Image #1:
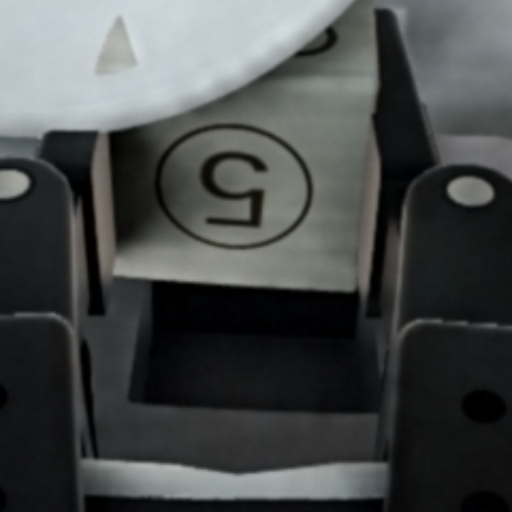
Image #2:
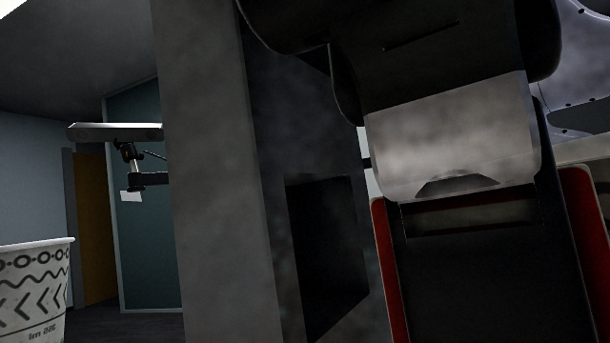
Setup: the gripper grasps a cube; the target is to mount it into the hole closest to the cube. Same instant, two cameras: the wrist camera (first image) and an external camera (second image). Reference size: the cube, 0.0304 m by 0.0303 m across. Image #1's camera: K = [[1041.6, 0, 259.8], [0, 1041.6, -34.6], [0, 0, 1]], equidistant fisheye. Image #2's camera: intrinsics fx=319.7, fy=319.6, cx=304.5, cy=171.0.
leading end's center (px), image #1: (241, 210)
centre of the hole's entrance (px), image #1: (257, 323)
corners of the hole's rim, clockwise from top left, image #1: (151, 242), (367, 252), (383, 414), (126, 403)
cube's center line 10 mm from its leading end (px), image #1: (242, 149)
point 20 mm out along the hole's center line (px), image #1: (265, 208)
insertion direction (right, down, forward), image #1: [-0.05, 0.91, 0.42]
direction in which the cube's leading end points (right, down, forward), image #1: [-0.03, 0.90, 0.43]
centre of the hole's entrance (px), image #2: (333, 242)
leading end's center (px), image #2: (403, 270)
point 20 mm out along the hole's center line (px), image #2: (425, 235)
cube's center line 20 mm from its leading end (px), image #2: (516, 264)
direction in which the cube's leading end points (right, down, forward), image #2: [-0.85, 0.20, 0.49]
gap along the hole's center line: 14 mm
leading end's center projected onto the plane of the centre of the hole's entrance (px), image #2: (344, 272)
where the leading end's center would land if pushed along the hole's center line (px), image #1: (237, 286)
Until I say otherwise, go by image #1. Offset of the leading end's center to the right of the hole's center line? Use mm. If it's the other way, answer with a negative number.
-3
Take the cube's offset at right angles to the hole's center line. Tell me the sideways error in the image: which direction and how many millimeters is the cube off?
Left, 3 mm
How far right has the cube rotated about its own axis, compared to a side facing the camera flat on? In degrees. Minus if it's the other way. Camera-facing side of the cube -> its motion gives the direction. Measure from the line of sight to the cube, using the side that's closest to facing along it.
-4
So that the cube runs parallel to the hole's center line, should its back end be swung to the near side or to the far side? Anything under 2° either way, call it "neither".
neither
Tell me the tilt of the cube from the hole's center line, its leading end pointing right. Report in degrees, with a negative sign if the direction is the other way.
1
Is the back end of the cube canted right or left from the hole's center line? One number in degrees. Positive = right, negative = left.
-1
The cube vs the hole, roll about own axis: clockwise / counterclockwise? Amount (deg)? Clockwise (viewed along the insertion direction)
clockwise, 3°
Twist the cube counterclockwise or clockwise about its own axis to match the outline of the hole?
counterclockwise
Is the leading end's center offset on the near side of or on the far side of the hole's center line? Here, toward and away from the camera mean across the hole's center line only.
far side
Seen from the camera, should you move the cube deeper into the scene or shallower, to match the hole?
Shallower
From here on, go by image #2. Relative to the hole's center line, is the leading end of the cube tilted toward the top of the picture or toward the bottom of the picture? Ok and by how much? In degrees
down, 1°
